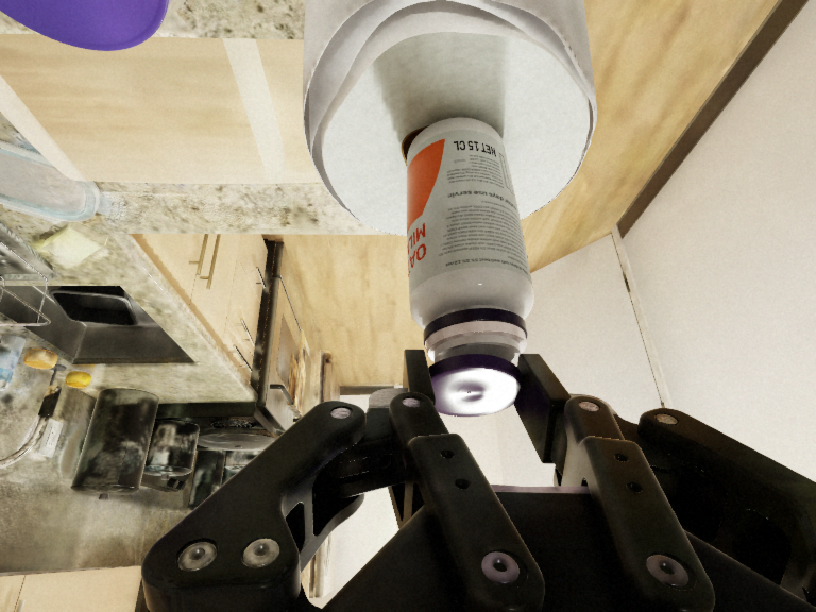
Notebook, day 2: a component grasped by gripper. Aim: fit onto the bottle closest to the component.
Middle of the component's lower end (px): (469, 382)
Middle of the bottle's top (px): (477, 359)
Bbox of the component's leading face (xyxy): [419, 353, 522, 406]
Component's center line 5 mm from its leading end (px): (471, 394)
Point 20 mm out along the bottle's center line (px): (482, 412)
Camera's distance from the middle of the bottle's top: 17.5 cm
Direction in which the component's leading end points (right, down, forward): [0.00, -0.77, 0.64]
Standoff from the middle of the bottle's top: 8.0 mm
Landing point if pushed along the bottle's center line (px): (467, 362)
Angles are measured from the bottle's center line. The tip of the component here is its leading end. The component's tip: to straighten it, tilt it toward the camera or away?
Toward, by 12°.
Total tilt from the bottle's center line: 12 degrees
